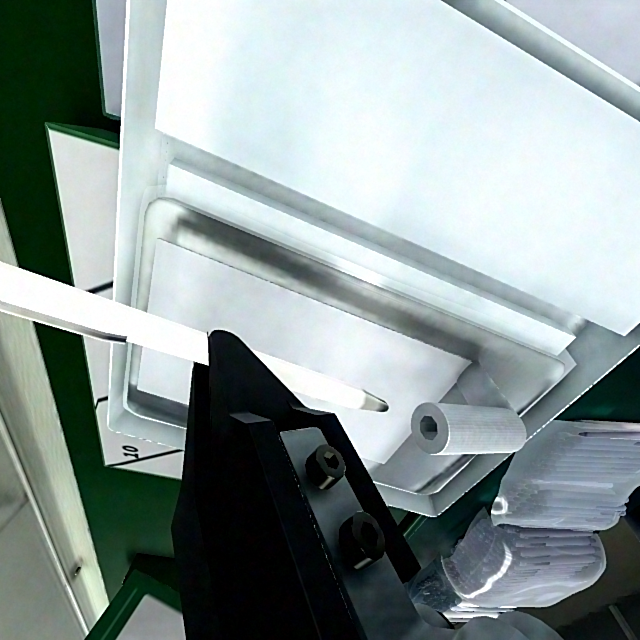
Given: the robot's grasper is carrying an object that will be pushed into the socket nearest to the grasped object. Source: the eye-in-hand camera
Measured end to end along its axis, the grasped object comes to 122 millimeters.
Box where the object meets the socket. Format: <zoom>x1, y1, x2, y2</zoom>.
<zoom>310, 320, 510, 520</zoom>
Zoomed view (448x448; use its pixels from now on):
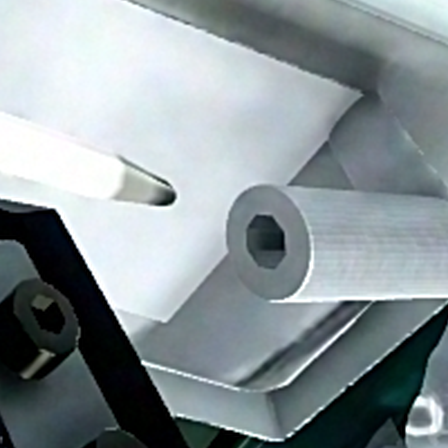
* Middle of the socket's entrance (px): (265, 241)
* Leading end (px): (170, 196)
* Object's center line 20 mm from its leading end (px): (74, 165)
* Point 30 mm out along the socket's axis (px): (128, 237)
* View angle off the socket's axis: 43 degrees
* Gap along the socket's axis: 23.8 mm
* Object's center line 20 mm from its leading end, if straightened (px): (64, 190)
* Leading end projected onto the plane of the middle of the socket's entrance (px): (276, 202)
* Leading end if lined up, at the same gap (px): (159, 238)
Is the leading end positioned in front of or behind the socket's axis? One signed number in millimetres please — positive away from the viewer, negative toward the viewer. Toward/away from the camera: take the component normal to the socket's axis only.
-3.2
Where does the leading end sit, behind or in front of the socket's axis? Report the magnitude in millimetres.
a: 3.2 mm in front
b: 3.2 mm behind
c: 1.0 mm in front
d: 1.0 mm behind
a
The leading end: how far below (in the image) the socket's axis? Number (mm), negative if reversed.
-6.6
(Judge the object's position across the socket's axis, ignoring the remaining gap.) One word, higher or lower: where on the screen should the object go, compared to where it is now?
lower
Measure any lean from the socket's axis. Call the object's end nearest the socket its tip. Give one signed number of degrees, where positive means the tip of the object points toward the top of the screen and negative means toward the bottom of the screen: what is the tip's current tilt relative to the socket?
-10
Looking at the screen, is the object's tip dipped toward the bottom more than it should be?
Yes
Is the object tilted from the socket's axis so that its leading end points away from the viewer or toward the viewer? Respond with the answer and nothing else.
Away
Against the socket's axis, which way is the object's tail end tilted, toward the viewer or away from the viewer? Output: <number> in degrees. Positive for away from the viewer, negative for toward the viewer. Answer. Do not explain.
-6
